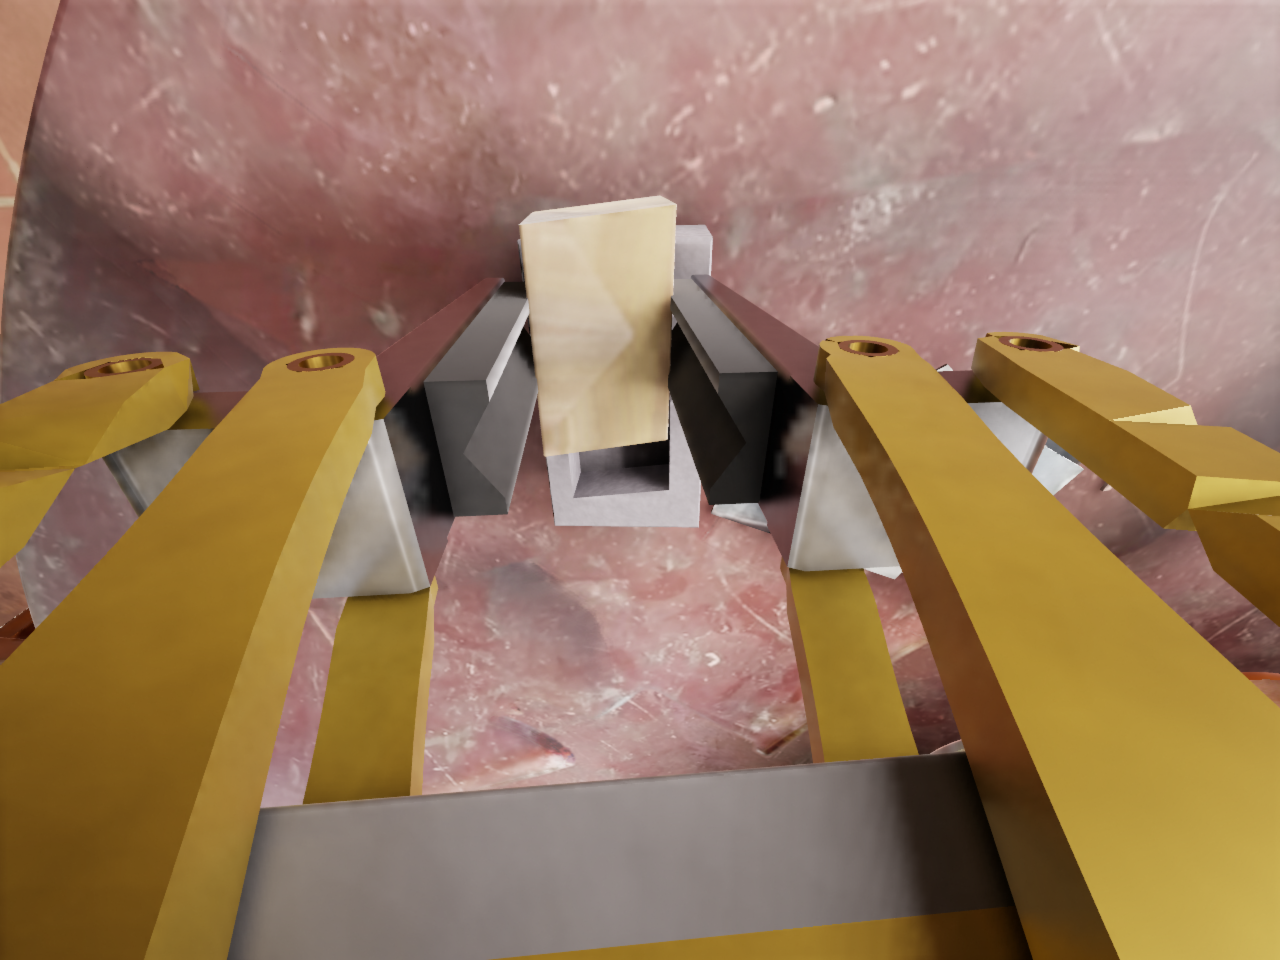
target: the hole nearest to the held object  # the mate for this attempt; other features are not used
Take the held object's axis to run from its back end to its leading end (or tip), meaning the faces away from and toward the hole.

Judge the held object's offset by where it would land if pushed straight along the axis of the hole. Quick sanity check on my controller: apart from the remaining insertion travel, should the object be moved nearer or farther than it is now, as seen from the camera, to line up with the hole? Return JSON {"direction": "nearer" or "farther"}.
{"direction": "farther"}
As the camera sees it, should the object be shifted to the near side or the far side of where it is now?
the far side
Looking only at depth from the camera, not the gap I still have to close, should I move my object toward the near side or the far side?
Toward the far side.
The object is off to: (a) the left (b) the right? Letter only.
a
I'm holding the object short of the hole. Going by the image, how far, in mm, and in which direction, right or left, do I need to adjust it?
13 mm, right
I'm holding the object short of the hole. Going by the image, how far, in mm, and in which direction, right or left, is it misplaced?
13 mm, left
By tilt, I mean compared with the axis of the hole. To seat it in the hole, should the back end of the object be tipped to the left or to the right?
left
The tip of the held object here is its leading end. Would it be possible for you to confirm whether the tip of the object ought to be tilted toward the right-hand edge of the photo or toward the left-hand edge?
It ought to be tilted toward the right-hand edge.
